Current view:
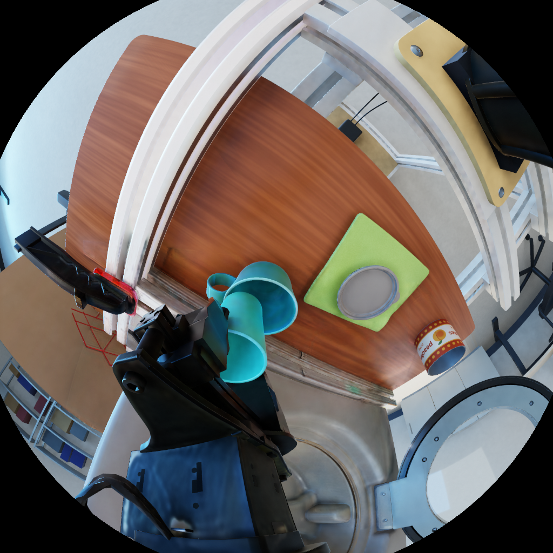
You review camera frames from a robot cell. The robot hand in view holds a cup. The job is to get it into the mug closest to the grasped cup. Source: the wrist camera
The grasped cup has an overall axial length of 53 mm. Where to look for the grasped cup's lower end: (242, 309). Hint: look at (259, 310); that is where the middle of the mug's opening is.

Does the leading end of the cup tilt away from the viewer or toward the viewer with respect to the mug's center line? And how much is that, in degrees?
10° away

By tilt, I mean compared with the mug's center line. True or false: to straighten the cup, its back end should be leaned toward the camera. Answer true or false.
false
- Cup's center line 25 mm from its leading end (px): (236, 329)
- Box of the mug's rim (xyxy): [225, 280, 295, 333]
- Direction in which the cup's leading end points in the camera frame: [0.01, -0.38, 0.92]
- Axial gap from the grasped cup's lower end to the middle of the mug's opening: 4.1 mm
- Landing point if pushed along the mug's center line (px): (243, 305)
